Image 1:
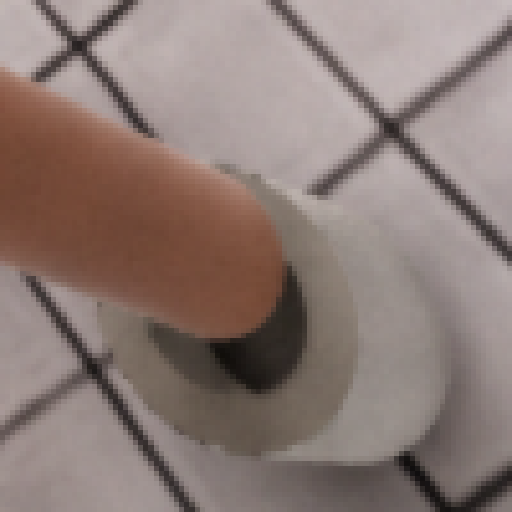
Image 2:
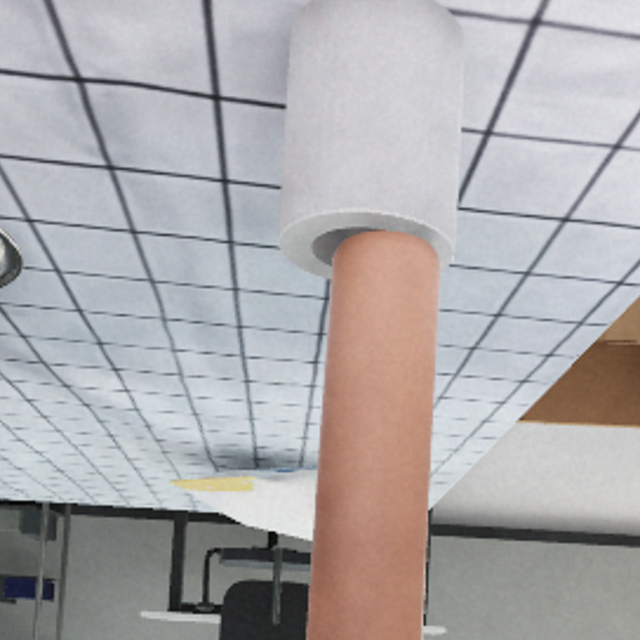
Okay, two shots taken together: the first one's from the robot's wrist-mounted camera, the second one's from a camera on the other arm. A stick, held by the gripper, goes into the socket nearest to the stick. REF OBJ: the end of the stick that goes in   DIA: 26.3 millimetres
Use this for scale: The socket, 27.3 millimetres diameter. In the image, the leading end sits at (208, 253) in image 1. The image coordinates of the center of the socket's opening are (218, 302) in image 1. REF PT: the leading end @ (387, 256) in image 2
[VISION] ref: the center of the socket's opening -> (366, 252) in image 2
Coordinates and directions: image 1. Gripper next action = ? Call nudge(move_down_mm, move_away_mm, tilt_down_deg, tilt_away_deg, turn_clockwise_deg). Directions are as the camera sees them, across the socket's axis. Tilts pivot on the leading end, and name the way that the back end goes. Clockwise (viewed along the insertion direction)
nudge(7.0, -0.8, 4, -5, 0)
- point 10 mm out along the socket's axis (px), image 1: (197, 297)
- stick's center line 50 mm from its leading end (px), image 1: (66, 190)
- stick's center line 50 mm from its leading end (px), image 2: (376, 456)
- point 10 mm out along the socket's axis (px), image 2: (364, 292)
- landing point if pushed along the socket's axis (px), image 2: (387, 244)
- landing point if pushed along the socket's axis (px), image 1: (214, 255)
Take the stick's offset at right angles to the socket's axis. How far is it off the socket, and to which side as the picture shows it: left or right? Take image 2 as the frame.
5.0 mm to the right
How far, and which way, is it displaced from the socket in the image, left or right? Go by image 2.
5.0 mm right
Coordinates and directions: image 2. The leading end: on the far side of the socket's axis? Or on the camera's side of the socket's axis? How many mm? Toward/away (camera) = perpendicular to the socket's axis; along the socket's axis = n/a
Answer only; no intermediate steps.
camera's side, 5.0 mm
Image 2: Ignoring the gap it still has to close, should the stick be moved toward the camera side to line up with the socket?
No
